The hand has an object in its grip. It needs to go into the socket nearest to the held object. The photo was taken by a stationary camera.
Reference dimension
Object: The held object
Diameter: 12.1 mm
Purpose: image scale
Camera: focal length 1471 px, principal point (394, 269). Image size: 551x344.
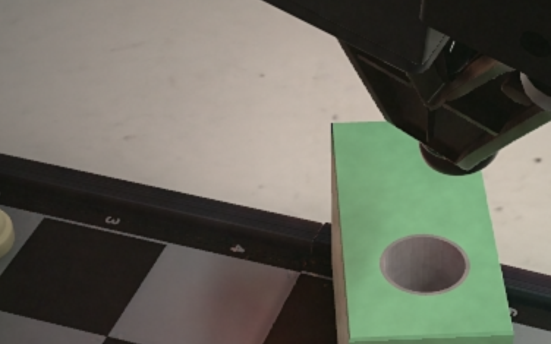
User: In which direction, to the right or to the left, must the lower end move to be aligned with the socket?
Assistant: left

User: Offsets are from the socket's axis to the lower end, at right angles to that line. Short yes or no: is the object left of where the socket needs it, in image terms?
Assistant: No

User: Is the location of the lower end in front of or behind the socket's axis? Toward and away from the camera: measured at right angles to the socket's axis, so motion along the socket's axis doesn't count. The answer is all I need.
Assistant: in front

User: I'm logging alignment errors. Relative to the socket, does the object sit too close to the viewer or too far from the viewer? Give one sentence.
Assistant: It sits too close to the viewer.

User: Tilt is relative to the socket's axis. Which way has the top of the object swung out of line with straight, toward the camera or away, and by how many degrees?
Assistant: Toward the camera, 12°

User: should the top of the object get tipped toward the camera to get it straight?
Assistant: no

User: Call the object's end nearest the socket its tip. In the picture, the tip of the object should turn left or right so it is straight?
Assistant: left

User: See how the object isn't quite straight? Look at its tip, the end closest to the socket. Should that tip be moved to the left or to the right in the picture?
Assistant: Left
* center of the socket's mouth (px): (424, 264)
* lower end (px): (460, 145)
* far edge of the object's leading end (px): (461, 114)
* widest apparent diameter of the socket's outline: 82 px
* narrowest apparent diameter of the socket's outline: 55 px
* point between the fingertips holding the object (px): (462, 103)
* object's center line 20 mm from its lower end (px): (443, 52)
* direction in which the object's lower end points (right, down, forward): [0.15, 0.57, 0.80]
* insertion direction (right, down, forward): [-0.02, 0.73, 0.68]
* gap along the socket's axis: 26.9 mm
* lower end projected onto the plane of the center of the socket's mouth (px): (452, 277)
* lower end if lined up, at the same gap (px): (431, 132)
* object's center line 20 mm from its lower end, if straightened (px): (468, 32)
